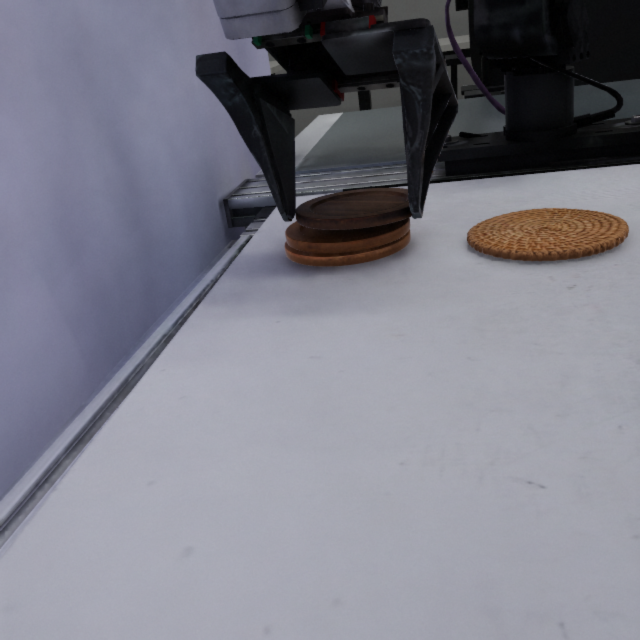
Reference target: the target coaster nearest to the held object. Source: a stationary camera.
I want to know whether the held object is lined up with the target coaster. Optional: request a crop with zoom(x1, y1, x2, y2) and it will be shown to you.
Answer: zoom(230, 90, 510, 370)
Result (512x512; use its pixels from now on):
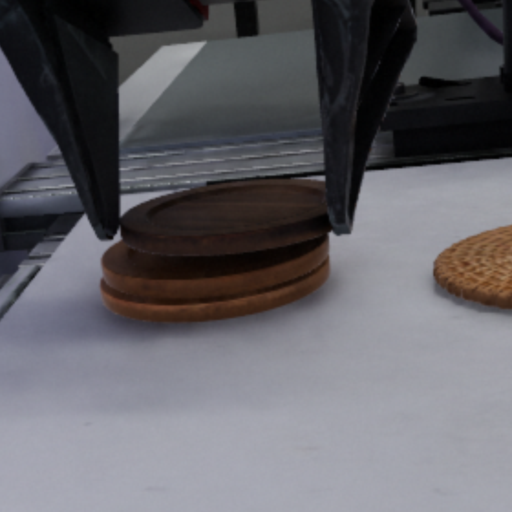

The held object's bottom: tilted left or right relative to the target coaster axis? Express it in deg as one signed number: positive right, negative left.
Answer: 0

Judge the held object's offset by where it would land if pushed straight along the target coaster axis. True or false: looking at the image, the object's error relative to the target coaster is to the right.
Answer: True

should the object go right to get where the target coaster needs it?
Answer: no

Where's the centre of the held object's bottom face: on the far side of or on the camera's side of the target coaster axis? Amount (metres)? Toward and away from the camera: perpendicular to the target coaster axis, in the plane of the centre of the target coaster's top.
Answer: Unclear from this view: probably between 0.0060 m to the camera's side and 0.0060 m to the far side. I'd look again from closer, or from another side.
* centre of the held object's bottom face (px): x=237, y=224
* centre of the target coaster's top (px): x=213, y=243
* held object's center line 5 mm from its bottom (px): x=235, y=211
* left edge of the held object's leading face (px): x=121, y=237
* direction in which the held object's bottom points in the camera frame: [0.12, 0.92, 0.37]
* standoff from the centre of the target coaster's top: 0.0078 m
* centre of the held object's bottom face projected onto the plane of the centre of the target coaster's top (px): x=239, y=243
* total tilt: 1°
